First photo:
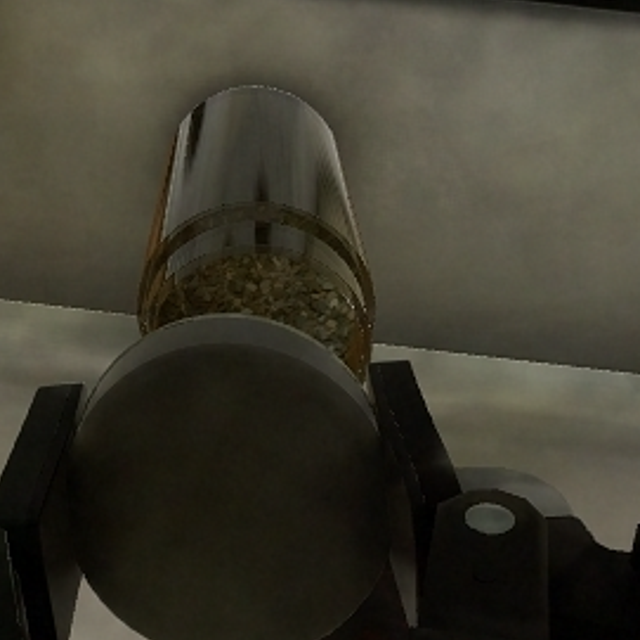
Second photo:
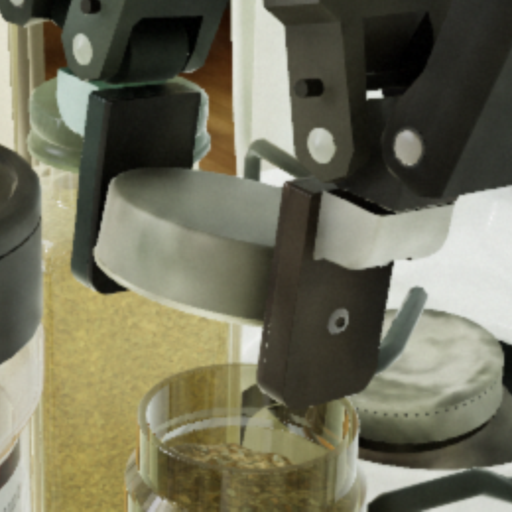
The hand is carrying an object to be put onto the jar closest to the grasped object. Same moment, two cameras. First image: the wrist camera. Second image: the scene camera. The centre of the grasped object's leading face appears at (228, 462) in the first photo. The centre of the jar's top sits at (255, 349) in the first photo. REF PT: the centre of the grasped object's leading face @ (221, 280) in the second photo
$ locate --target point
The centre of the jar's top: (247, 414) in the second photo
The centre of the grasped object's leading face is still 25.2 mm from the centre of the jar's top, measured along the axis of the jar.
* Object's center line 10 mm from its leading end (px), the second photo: (234, 225)
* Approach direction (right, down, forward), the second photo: [0.00, 0.94, 0.34]
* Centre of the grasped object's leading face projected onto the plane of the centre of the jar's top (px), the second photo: (218, 409)
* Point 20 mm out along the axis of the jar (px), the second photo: (250, 311)
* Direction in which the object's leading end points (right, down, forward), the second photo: [-0.19, 0.96, 0.22]
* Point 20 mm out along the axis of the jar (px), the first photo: (256, 422)
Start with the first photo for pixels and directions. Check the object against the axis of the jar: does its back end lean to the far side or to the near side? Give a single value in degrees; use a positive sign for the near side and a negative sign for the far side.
13
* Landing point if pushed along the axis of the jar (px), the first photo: (231, 366)
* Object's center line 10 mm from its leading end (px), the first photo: (227, 495)
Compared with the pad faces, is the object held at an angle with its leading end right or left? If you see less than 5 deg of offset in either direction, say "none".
none
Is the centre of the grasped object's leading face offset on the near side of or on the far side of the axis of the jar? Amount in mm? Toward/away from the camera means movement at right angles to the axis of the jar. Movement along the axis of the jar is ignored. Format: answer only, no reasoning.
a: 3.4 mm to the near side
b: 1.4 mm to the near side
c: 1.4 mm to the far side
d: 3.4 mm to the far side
d
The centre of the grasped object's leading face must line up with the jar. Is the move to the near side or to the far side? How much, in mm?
Near side, 3.4 mm
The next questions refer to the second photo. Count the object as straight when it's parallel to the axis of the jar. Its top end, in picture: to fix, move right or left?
left
